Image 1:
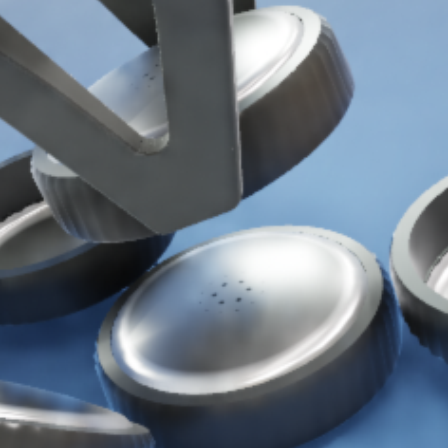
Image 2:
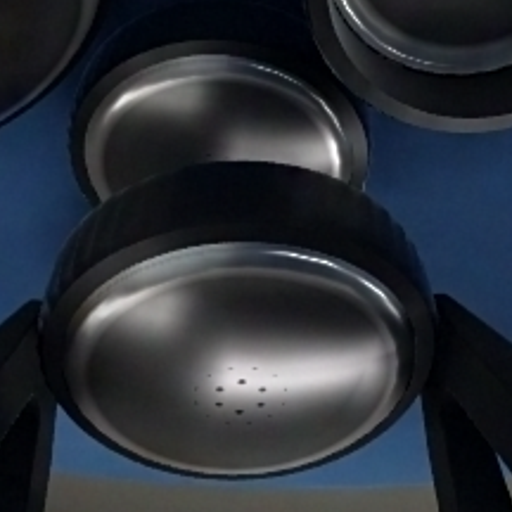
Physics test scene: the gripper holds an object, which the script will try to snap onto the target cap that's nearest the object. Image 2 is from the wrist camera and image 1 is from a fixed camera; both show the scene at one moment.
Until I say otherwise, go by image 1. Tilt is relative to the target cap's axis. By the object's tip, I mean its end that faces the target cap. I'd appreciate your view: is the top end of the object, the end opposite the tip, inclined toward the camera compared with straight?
No
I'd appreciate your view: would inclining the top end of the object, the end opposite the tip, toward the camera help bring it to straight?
Yes
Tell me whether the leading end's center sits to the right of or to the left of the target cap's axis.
right
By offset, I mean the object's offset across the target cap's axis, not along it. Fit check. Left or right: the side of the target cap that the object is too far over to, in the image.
Right
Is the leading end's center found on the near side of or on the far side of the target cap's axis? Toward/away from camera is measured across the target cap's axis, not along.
far side
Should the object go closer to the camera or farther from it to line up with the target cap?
Closer
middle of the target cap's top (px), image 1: [230, 292]
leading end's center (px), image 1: [203, 148]
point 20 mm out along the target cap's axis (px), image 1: [201, 201]
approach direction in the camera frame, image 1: [0.29, 0.81, 0.51]
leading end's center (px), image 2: [237, 315]
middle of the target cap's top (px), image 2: [216, 181]
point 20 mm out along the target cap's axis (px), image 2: [209, 266]
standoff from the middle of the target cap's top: 2.8 cm
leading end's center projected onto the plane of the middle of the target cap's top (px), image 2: [242, 191]
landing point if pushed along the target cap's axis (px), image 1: [244, 275]
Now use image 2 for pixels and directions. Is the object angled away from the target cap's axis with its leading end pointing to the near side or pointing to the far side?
far side
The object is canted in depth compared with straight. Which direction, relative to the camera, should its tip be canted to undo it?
Toward the camera
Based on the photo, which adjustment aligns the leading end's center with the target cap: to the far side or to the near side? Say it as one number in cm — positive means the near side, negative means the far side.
0.2
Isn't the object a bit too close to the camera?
No
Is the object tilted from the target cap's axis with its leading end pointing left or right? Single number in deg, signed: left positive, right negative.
3
